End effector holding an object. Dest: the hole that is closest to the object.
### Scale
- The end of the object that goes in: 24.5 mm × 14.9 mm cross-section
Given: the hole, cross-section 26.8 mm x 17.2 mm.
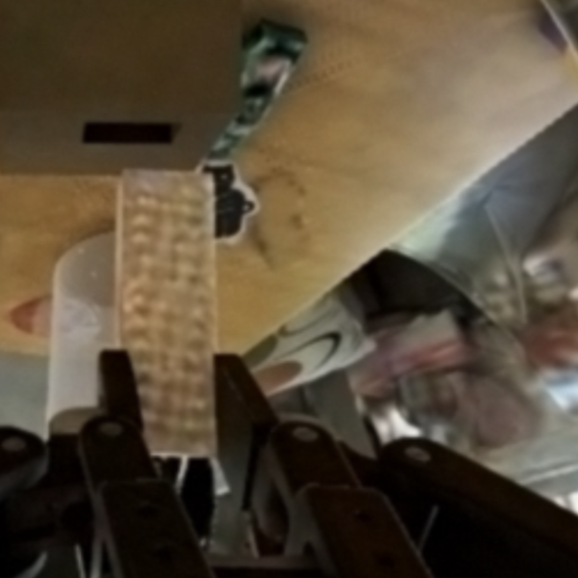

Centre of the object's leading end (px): (163, 181)
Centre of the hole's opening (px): (130, 133)
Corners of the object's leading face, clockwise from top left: (123, 167), (214, 171), (200, 195), (116, 191)
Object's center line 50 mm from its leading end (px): (163, 358)
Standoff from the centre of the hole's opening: 14 mm
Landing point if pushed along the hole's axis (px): (163, 131)
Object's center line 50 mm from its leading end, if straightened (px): (163, 361)
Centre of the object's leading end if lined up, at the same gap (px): (130, 184)
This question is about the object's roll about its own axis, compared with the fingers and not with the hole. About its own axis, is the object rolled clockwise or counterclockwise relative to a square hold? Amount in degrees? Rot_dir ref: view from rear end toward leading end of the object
Clockwise, 1°
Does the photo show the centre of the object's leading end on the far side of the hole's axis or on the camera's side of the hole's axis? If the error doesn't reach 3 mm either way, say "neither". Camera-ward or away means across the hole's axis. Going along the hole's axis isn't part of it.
neither
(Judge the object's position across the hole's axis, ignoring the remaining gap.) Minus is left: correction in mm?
-9 mm
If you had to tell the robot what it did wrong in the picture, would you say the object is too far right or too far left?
I'd say it's too far right.
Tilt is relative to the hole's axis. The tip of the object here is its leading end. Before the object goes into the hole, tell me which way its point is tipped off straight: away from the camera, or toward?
Away
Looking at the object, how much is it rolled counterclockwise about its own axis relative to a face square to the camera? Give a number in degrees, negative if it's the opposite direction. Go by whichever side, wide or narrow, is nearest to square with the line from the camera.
-11
